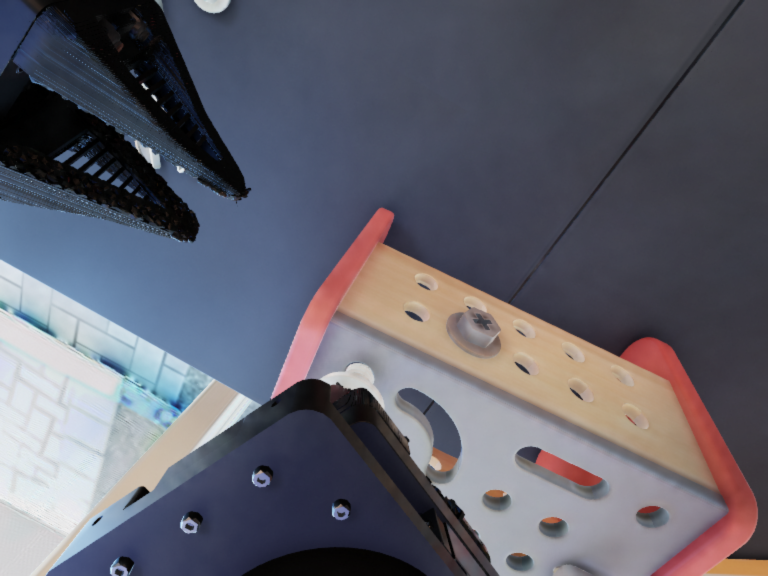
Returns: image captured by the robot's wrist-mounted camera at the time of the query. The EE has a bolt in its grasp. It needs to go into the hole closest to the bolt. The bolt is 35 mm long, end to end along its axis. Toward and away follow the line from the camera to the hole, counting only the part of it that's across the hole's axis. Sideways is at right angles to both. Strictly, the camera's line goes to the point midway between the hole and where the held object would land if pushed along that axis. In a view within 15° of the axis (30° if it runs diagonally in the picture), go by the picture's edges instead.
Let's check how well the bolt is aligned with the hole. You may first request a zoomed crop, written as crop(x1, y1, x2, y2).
crop(320, 330, 420, 430)
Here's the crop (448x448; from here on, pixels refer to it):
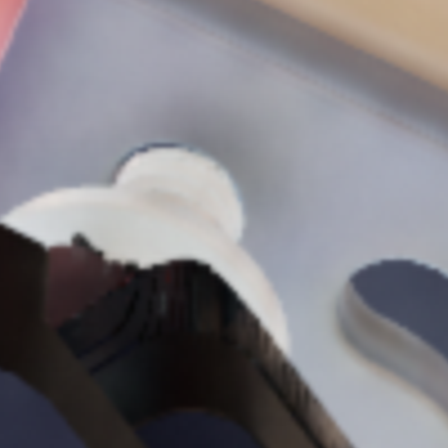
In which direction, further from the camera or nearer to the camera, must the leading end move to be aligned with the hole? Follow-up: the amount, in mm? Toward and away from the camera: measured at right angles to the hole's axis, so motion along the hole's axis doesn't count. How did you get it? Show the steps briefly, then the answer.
Leading end at (179, 192), hole at (172, 202)
Gap along the axis ≈ 3.6 mm
Pushed straight in, it lands at (187, 174)
Its miss has a component of 32.3 px nearer to the camera
Scale that way ≈ 7.04 px/mm
Offset = 32.3 / 7.04 = 4.6 mm
Answer: 4.6 mm further
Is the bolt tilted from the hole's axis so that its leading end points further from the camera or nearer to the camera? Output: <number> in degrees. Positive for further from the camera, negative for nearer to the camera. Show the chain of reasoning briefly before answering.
If it were straight, the bolt would be seen about 37° from end-on
It's seen about 38° from end-on
Its rear end leans 38 - 37 = 1° further from the camera, so its leading end points nearer to the camera
Answer: -1
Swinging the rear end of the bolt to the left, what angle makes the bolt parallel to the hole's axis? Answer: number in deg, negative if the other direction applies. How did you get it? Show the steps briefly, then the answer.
Leading end at (179, 192)
10 mm back along its center line: (156, 245)
If it were straight, that would be at (157, 245)
The difference has a component of 1.1 px to the left
At about 9.23 px/mm, that's 1.1 / 9.23 = 0.1 mm
Its rear end leans asin(0.1 / 10) = 1° that way, so its leading end points to the right
Answer: -1
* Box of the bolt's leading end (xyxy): [122, 141, 238, 242]
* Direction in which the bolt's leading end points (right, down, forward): [0.20, -0.39, 0.90]
